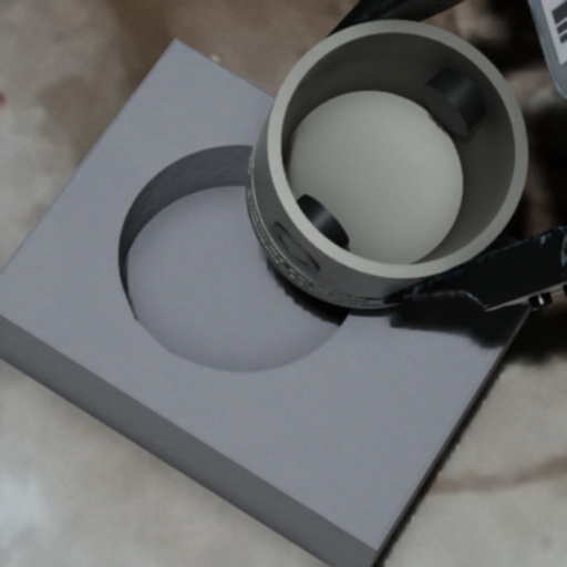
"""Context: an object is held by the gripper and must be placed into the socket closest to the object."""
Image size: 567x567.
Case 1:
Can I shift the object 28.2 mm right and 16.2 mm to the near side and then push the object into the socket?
Not yet. That move goes the wrong way. Tilt the object's top 5.5° left and 11.5° to the far side, pivoting on its bottom. Shift the object 28.2 mm left and 16.2 mm to the near side. Then push it straight in.

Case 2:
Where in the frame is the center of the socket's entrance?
[241, 255]

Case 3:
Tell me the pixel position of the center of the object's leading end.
[363, 191]

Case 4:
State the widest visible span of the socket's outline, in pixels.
245 px

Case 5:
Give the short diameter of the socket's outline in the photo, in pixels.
225 px

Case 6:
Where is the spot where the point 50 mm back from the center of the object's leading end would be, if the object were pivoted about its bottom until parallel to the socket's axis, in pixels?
[385, 103]

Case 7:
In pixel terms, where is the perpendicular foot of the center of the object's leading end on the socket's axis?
[244, 228]

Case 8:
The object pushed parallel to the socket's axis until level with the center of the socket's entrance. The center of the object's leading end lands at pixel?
[356, 219]
